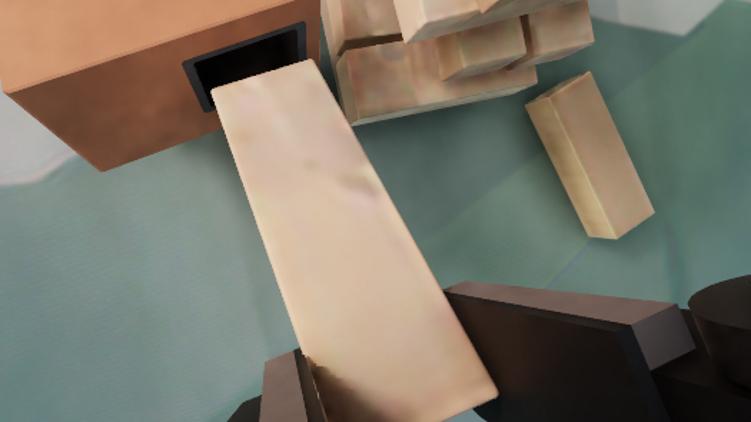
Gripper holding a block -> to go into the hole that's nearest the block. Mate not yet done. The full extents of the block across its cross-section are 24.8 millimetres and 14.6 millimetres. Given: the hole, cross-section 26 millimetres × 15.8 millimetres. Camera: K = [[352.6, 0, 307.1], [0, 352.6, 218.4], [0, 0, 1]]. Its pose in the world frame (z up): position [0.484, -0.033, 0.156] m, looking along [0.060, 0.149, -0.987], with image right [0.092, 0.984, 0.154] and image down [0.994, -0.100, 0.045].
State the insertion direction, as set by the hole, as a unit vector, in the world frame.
[-0.87, -0.25, -0.42]
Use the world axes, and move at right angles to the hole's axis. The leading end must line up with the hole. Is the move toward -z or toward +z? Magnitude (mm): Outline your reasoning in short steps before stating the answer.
Move to the right ≈ -0.7 mm, along [-0.35, 0.92, 0.16]
Move away from the viewer ≈ 0.1 mm, along [0.35, 0.28, -0.89]
z: -0.7 × 0.16 + 0.1 × -0.89 = -0.2 mm
Final answer: 0.2 mm -z
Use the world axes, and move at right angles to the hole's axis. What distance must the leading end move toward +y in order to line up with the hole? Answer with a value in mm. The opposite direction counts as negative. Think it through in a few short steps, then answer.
Move to the right ≈ -0.7 mm, along [-0.35, 0.92, 0.16]
Move away from the viewer ≈ 0.1 mm, along [0.35, 0.28, -0.89]
y: -0.7 × 0.92 + 0.1 × 0.28 = -0.6 mm
Final answer: -0.6
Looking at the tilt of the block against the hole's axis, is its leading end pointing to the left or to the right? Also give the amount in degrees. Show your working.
Leading end at (266, 95)
50 mm back along its center line: (348, 280)
If it were straight, that would be at (355, 282)
The difference has a component of 5.4 px to the left
At about 5.17 px/mm, that's 5.4 / 5.17 = 1.0 mm
Its tail end leans asin(1.0 / 50) = 1° that way, so its leading end points to the right
Final answer: 1° right
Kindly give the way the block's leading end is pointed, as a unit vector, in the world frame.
[-0.84, -0.20, -0.51]
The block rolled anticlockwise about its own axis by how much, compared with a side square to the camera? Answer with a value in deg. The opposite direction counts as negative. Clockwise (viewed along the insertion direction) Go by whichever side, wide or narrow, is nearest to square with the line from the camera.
-10
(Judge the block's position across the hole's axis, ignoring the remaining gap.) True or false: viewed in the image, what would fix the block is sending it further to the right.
False
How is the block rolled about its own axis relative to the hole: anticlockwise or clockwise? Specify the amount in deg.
1° clockwise
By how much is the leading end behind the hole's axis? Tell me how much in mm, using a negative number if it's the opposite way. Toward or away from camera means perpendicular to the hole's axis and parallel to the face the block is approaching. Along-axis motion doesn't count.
-0.1
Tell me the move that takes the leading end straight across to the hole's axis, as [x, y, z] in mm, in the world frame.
[0.3, -0.7, -0.2]
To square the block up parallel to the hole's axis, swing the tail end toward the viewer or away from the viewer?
Away
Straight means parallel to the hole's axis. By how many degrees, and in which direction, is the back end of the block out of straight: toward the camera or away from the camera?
6°, toward the camera
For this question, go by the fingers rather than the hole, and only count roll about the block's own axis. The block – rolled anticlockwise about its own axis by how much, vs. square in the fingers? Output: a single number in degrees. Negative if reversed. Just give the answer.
1
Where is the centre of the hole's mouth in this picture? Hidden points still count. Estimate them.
(251, 70)
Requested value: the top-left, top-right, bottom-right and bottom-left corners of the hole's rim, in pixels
(192, 63), (296, 28), (299, 76), (211, 107)
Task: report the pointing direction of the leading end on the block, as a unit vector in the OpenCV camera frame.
[-0.36, -0.84, 0.42]
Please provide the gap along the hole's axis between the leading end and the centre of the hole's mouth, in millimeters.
9.1
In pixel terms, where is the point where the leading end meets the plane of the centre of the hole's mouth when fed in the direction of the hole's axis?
(253, 69)
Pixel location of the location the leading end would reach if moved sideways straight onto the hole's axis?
(264, 97)
